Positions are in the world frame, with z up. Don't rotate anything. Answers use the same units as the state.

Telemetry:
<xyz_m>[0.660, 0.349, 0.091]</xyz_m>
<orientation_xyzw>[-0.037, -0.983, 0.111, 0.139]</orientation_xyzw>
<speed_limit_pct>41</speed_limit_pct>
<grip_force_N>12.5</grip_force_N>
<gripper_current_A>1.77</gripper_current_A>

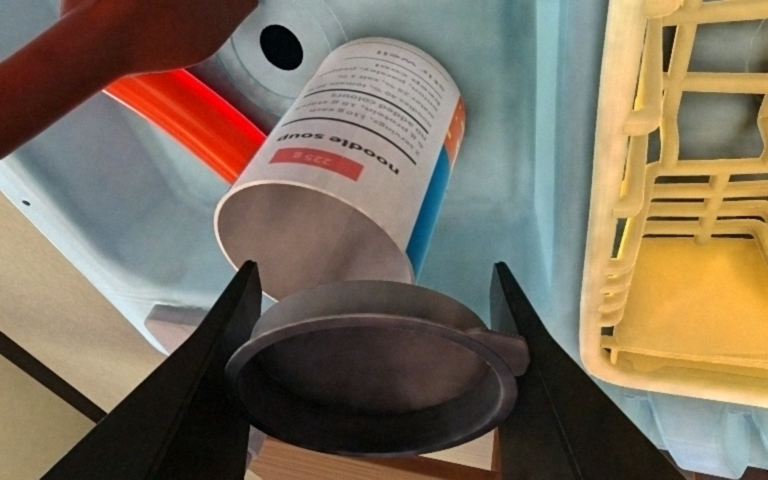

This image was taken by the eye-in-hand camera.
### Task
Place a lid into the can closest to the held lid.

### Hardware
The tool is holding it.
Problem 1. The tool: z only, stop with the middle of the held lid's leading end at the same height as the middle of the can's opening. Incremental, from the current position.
[0.000, 0.000, -0.025]
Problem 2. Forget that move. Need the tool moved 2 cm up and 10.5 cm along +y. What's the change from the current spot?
[0.000, 0.105, 0.020]
